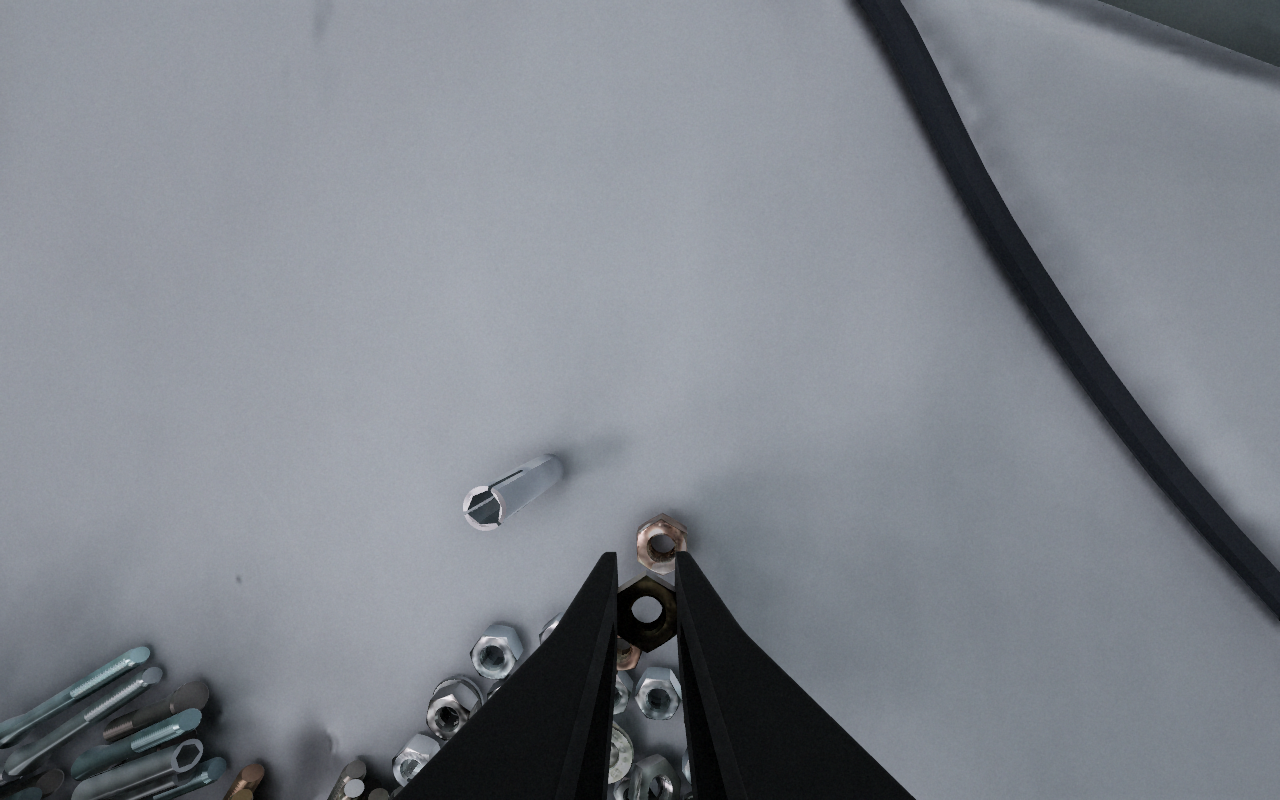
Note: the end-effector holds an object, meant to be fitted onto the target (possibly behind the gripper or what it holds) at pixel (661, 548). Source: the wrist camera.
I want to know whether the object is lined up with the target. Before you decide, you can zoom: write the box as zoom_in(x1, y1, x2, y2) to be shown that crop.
zoom_in(530, 440, 750, 660)
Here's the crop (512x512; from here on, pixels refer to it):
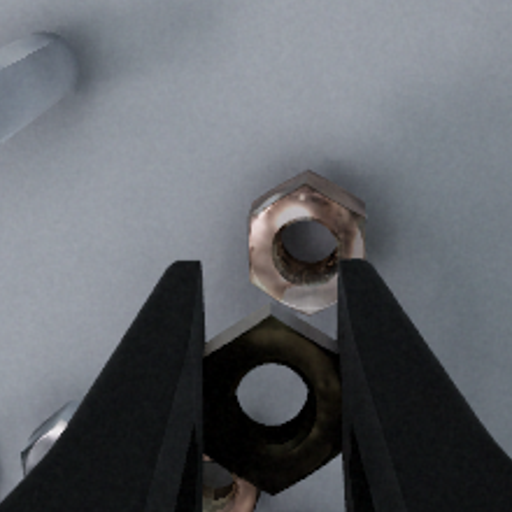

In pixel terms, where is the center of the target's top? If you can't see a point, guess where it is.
(307, 252)

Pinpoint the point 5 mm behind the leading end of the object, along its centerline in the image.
(272, 399)

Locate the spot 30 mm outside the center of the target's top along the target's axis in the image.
(291, 360)

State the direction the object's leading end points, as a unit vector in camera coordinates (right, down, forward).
[0.01, 0.17, 0.99]

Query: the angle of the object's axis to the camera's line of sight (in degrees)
16

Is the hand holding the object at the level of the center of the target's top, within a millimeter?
No

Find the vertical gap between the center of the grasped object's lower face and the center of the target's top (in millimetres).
28.1

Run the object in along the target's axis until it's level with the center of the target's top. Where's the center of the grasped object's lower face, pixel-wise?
(290, 278)

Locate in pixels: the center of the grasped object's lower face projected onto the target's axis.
(292, 352)

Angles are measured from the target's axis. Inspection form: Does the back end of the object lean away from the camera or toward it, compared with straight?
The back end leans 13° toward the camera.

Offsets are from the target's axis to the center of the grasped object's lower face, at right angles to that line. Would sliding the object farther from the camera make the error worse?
Yes

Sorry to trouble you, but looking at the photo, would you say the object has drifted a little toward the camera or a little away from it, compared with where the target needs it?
away

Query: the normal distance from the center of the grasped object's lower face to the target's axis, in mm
4.3
